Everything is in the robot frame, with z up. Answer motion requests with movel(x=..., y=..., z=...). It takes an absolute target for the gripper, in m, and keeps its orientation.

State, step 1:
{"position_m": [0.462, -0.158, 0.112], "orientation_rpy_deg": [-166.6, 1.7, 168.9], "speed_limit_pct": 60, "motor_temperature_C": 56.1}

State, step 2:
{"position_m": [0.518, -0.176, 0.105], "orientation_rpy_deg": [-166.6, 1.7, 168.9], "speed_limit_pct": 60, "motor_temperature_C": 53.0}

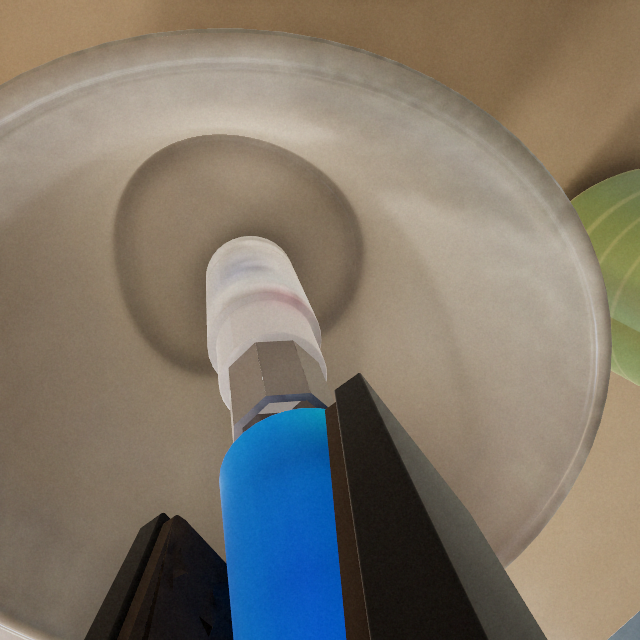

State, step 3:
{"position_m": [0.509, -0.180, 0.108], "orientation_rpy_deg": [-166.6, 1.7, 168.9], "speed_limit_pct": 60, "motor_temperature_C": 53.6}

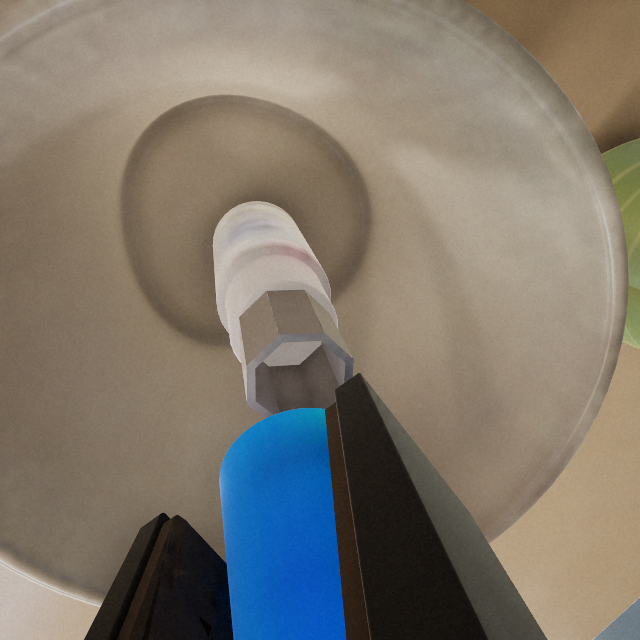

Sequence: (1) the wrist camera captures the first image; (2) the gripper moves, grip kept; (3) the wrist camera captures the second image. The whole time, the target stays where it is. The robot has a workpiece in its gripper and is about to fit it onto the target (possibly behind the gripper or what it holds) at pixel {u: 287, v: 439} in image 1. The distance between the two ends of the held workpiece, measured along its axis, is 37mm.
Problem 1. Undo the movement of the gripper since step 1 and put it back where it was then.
movel(x=0.462, y=-0.158, z=0.112)
